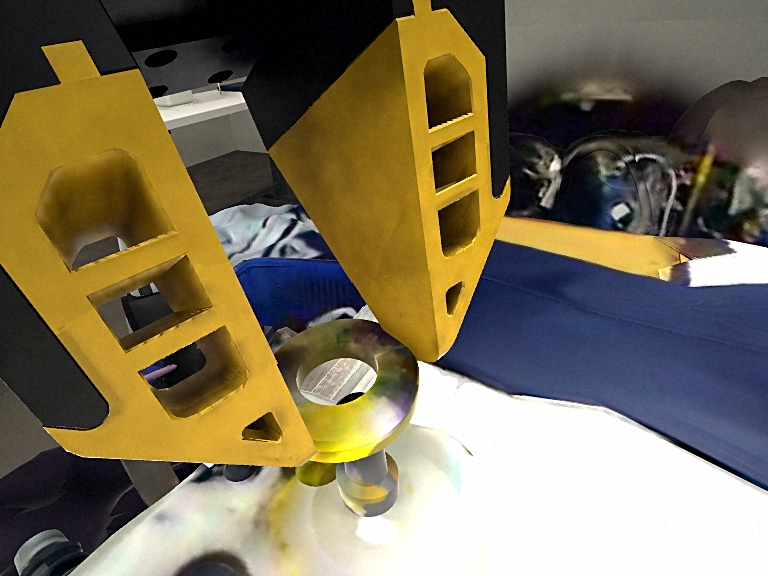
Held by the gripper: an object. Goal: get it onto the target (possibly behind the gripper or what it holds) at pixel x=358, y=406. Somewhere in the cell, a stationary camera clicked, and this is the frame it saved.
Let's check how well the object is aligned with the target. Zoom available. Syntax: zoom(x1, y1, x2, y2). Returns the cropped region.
zoom(180, 280, 450, 550)
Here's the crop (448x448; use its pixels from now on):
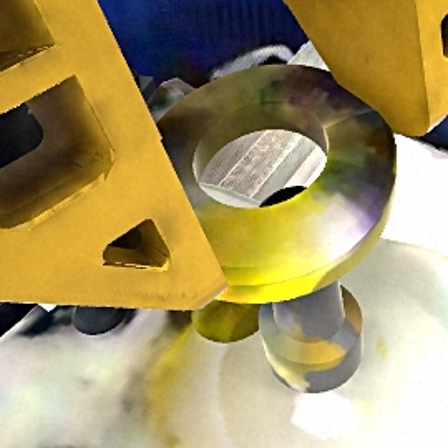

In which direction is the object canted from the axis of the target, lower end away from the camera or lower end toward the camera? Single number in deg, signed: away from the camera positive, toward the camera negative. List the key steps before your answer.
Lower end at (269, 178)
10 mm back along its center line: (258, 125)
If it were straight, that would be at (262, 120)
The difference has a component of 4.4 px toward the camera
At about 5.04 px/mm, that's 4.4 / 5.04 = 0.9 mm
Its back end leans asin(0.9 / 10) = 5° that way, so its lower end points away from the camera
Answer: 5

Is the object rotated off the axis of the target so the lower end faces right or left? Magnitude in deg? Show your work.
Lower end at (269, 178)
10 mm back along its center line: (258, 125)
If it were straight, that would be at (262, 120)
The difference has a component of 4.0 px left
At about 7.98 px/mm, that's 4.0 / 7.98 = 0.5 mm
Its back end leans asin(0.5 / 10) = 3° that way, so its lower end points right
Answer: right, 3 deg

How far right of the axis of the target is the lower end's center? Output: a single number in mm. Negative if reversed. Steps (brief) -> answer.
Lower end at (269, 178), target at (296, 209)
Gap along the axis ≈ 5.4 mm
Pushed straight on, it lands at (272, 207)
Its miss has a component of 23.3 px left
Scale that way ≈ 7.33 px/mm
Offset = 23.3 / 7.33 = 3.2 mm
Answer: -3.2

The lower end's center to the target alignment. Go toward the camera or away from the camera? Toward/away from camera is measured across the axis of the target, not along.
toward

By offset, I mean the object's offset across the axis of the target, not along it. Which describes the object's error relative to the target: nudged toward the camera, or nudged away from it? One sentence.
It's nudged away from the camera.

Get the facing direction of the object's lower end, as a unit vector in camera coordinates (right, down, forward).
[0.08, 0.80, 0.59]
